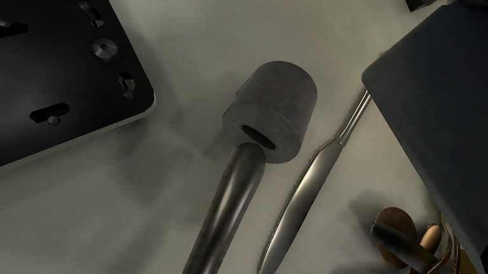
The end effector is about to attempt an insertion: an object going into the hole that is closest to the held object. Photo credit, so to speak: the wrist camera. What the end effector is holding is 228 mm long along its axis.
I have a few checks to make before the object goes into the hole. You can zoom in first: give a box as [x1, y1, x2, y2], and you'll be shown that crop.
[150, 54, 370, 274]
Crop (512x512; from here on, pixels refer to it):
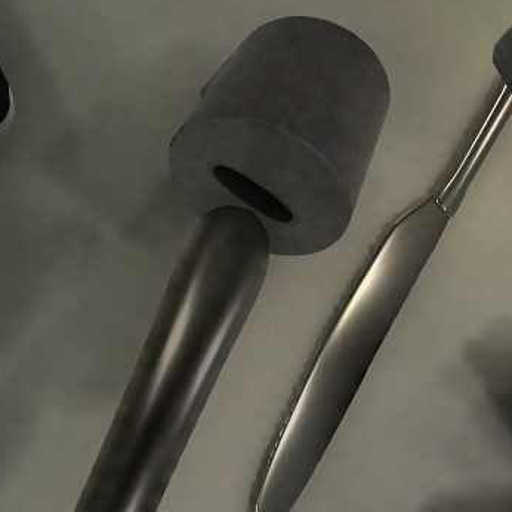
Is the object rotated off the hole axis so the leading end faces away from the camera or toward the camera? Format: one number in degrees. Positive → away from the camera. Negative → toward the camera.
0
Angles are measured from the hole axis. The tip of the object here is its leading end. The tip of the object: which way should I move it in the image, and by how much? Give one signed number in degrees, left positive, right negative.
-4°
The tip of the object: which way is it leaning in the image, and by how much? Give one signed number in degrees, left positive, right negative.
4°
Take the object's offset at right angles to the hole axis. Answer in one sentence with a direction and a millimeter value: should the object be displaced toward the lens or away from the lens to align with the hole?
It should be displaced 2.7 mm toward the lens.
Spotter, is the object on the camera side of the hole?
No
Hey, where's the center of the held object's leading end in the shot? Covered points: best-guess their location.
(246, 213)
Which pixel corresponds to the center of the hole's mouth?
(252, 194)
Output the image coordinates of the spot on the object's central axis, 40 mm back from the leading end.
(163, 407)
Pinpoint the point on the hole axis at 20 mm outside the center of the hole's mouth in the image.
(211, 272)
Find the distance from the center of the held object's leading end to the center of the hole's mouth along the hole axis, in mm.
3.1 mm
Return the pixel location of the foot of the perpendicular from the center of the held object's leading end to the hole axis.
(247, 205)
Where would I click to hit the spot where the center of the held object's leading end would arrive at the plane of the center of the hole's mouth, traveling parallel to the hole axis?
(251, 202)
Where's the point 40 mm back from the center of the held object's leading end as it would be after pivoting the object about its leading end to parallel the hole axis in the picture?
(149, 399)
